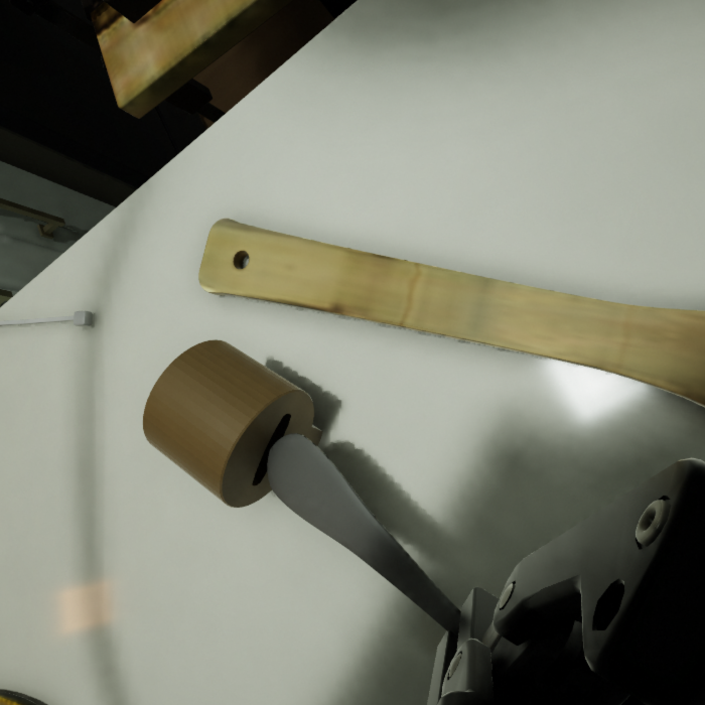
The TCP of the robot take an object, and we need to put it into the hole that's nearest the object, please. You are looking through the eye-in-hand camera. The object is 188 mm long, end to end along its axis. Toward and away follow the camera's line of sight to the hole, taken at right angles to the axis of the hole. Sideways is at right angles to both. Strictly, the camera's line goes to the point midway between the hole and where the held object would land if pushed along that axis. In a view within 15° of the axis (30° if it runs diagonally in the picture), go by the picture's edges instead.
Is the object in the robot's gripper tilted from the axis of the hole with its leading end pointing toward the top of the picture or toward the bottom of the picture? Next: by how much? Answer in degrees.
Up, 5.7°
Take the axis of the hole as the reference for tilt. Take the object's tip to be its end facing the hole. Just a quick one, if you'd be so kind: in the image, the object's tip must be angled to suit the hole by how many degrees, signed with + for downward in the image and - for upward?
+5.7°
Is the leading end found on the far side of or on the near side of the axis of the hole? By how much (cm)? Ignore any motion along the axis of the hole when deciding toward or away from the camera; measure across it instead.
0.0 cm
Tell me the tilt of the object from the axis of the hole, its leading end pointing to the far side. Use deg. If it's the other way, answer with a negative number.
+10.9
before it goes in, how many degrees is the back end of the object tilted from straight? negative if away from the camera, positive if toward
+10.9°
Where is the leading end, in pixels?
[272, 449]
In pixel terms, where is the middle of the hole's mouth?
[271, 450]
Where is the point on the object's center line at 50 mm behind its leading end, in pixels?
[377, 545]
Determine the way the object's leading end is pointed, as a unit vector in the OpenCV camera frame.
[-0.65, -0.44, 0.62]
